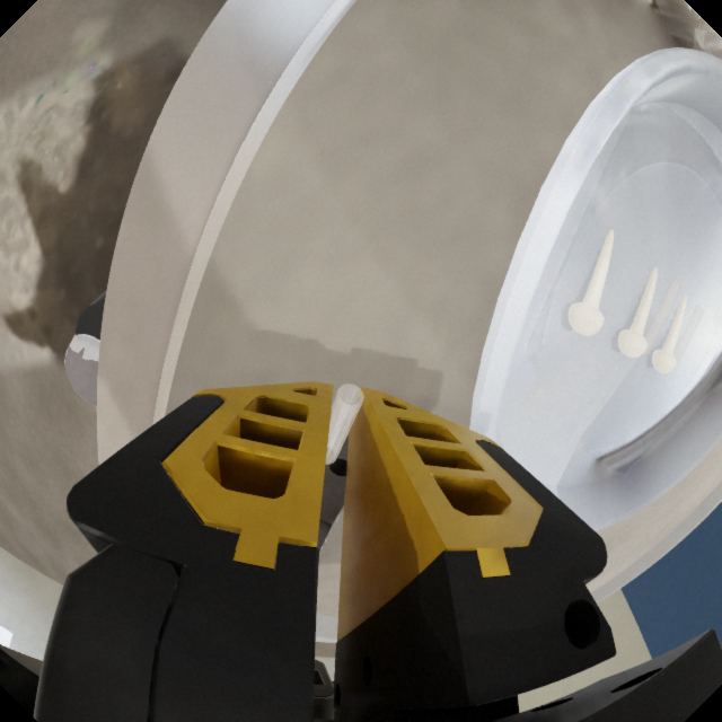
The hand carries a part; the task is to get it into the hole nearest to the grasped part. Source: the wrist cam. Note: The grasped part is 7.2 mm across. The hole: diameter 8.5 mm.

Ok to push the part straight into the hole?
No. Swing the part's rear end 23° away from the viewer, pivoting on its leading end. Shift the part 6 mm to the right. Then push it straight in.
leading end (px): (326, 454)
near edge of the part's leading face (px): (323, 463)
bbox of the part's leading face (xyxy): [316, 445, 337, 464]
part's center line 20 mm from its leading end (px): (336, 431)
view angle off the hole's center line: 44°
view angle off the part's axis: 22°
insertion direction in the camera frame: [-0.29, 0.83, 0.47]
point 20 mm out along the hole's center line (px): (356, 427)
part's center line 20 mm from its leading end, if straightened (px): (341, 412)
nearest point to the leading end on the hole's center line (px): (343, 460)
